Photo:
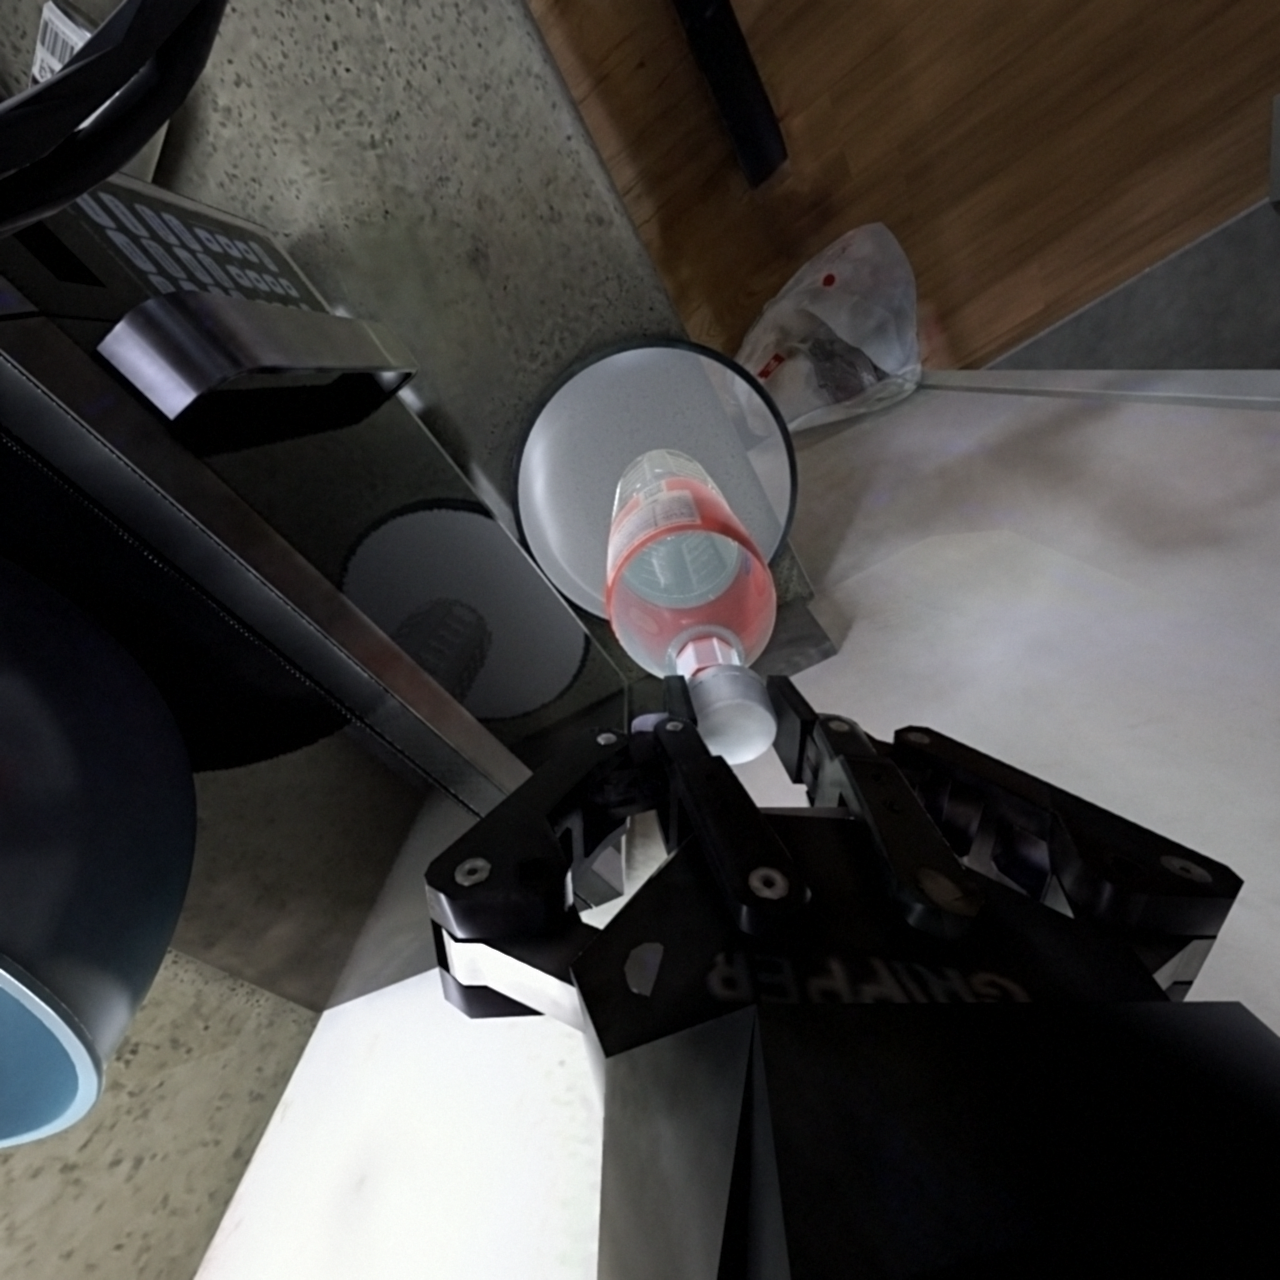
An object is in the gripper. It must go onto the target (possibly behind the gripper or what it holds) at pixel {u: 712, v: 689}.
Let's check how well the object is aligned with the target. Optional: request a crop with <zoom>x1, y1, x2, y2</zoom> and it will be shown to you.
<zoom>650, 650, 790, 790</zoom>
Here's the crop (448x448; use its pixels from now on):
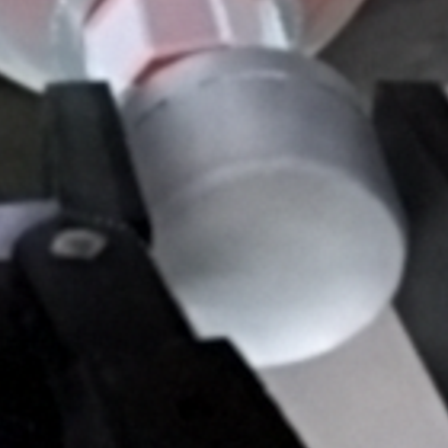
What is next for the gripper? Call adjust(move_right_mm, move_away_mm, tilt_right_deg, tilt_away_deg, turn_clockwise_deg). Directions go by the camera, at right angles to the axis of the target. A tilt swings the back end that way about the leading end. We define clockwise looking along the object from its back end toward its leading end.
adjust(-3.3, -2.2, 0, -3, 0)
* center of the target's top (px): [199, 125]
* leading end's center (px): [235, 151]
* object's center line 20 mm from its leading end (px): [268, 274]
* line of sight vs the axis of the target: 38°
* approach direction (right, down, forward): [-0.01, -0.51, 0.86]
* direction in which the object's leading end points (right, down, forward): [-0.02, -0.54, 0.84]
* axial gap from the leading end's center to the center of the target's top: 3.5 mm
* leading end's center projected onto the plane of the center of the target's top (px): [230, 133]
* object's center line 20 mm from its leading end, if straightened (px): [266, 268]
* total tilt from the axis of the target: 3°
